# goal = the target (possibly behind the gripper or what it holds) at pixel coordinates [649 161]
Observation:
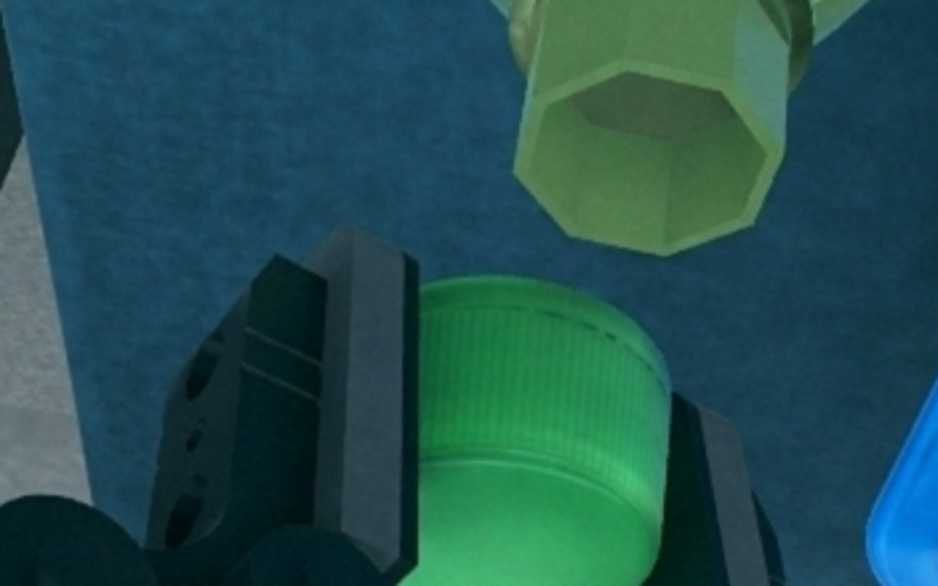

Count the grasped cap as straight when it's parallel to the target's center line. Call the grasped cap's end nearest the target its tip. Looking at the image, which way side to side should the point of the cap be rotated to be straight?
Right

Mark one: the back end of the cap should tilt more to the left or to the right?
left

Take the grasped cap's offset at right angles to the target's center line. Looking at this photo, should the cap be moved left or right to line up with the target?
It should be moved right.

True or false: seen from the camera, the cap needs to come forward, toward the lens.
True

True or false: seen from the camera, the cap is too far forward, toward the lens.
False

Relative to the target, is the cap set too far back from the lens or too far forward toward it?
Too far back from the lens, 12 mm.
